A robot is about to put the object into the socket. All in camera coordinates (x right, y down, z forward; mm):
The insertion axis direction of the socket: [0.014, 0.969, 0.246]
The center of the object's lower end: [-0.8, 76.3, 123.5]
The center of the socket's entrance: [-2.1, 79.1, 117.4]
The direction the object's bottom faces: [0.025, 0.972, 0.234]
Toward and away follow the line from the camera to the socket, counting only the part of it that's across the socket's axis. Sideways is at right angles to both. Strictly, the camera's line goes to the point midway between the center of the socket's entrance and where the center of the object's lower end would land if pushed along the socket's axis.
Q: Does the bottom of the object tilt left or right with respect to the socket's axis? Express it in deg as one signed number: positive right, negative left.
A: 1
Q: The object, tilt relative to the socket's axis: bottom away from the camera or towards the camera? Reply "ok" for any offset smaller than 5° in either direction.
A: ok
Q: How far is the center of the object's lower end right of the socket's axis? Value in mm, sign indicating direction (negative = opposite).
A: 1.5
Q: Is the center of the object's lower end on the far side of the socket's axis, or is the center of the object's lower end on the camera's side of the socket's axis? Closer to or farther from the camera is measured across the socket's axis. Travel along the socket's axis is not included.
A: far side
